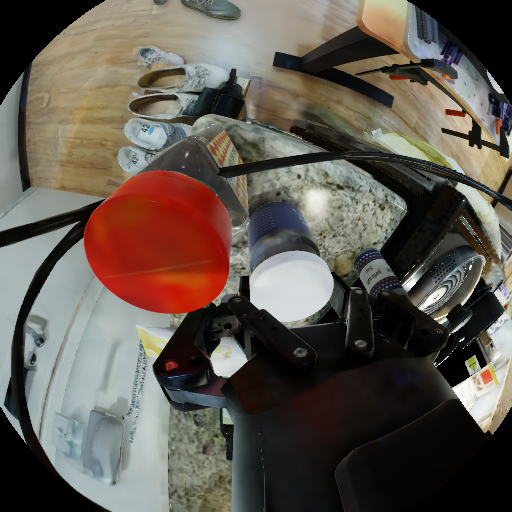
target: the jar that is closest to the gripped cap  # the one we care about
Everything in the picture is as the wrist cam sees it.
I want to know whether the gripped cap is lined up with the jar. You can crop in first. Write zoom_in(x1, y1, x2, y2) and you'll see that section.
zoom_in(220, 200, 360, 340)
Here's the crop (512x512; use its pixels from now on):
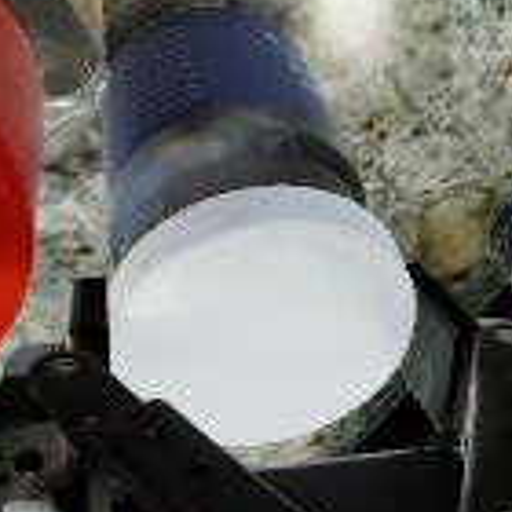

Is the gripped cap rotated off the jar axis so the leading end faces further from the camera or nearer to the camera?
further

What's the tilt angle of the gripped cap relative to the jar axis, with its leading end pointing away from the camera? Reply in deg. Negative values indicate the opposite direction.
6.6

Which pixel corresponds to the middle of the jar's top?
[251, 283]

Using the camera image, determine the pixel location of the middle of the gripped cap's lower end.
[256, 313]

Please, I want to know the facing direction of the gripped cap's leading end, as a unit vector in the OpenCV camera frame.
[-0.03, -0.57, 0.82]

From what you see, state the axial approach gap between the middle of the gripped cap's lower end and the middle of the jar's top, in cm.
1.18

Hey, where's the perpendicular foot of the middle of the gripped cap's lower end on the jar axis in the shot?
[261, 323]

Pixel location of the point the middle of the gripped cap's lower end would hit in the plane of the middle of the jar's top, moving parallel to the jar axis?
[247, 273]
